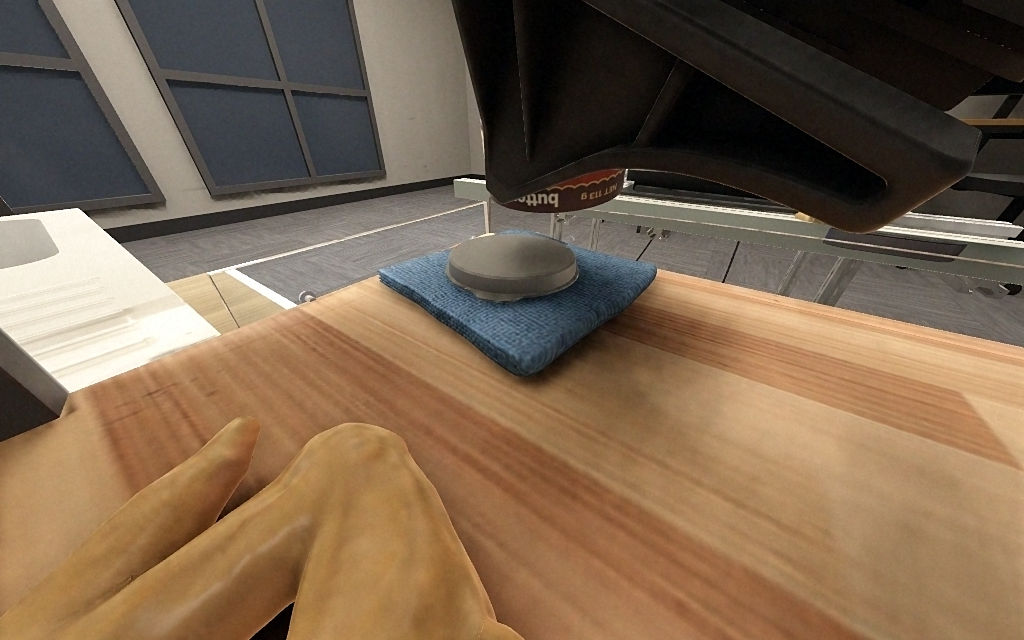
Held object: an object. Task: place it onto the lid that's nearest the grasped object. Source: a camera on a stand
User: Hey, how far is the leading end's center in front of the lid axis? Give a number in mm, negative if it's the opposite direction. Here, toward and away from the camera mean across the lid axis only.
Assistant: -19.6
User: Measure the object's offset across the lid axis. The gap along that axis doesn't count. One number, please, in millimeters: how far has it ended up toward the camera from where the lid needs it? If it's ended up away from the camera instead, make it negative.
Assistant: -19.6 mm
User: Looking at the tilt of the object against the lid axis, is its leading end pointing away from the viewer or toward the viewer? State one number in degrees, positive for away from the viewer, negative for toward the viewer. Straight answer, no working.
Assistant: +10.4
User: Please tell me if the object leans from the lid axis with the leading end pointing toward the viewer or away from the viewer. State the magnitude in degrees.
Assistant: Away, 10.4°
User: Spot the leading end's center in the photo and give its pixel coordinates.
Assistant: (554, 185)
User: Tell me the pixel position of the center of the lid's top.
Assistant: (512, 251)
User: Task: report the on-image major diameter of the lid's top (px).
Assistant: 129 px
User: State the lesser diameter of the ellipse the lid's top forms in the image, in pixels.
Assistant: 45 px
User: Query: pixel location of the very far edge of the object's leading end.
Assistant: (551, 165)
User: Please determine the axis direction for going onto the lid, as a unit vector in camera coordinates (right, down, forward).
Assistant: [-0.01, 0.85, 0.53]
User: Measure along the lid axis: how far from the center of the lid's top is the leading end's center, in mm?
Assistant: 27.8 mm
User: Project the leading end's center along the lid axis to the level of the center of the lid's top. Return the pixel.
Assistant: (550, 240)
